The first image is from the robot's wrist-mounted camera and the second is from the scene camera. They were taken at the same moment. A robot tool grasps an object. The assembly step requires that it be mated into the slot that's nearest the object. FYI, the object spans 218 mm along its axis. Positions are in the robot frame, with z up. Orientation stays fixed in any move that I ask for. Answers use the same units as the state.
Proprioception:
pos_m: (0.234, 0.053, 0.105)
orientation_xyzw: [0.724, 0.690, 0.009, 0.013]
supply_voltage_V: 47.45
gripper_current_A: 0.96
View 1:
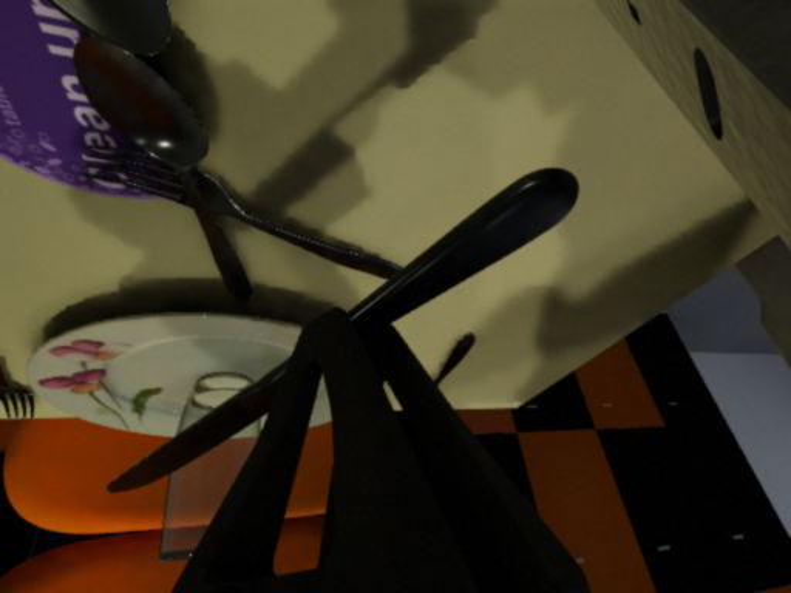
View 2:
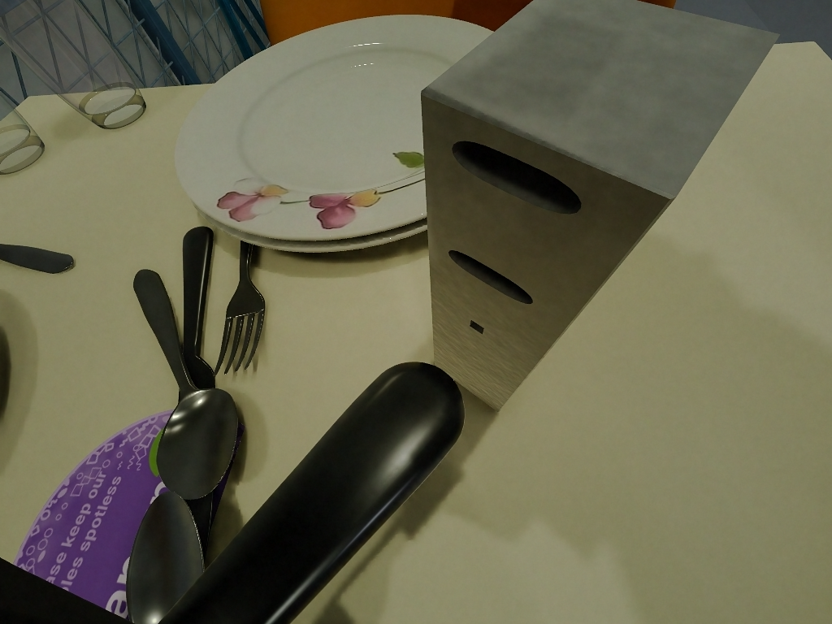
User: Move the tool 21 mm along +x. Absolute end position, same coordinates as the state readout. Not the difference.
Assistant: (0.255, 0.053, 0.105)
